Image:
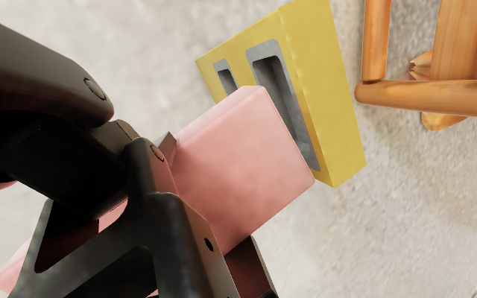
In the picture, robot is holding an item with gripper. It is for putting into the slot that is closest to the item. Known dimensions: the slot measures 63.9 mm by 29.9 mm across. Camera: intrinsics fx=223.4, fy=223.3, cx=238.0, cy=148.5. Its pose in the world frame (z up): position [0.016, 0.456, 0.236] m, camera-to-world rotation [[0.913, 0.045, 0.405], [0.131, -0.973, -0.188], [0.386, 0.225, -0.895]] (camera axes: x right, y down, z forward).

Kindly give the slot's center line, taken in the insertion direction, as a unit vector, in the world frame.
[0.83, 0.56, 0.00]
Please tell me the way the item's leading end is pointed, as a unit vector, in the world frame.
[0.74, 0.67, 0.09]
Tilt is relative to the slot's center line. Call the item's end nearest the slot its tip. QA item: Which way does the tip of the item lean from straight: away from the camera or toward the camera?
The tip leans 8° toward the camera.
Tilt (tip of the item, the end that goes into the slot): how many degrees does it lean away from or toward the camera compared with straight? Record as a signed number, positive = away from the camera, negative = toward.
-8°
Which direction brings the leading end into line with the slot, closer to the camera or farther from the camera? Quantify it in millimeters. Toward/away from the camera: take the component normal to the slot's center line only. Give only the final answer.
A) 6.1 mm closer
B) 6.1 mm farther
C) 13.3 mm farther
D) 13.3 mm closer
C
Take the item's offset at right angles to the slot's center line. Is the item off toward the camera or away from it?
toward
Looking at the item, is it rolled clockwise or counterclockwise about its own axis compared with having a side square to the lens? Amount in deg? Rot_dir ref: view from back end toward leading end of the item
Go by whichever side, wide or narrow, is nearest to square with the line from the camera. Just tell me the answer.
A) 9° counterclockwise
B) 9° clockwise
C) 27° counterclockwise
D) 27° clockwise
D
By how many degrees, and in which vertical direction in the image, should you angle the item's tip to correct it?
5° down
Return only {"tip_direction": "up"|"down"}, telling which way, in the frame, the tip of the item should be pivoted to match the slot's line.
{"tip_direction": "down"}
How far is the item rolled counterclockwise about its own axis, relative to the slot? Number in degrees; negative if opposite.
1
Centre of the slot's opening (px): (282, 111)
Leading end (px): (281, 133)
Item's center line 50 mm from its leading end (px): (204, 191)
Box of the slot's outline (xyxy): [250, 54, 314, 161]
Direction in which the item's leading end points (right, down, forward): [0.80, -0.60, 0.10]
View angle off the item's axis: 73°
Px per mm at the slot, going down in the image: 1.7
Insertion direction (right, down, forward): [0.83, -0.51, 0.23]
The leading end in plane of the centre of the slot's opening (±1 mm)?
No
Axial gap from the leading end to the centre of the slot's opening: 13.9 mm
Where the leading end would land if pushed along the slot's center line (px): (301, 120)
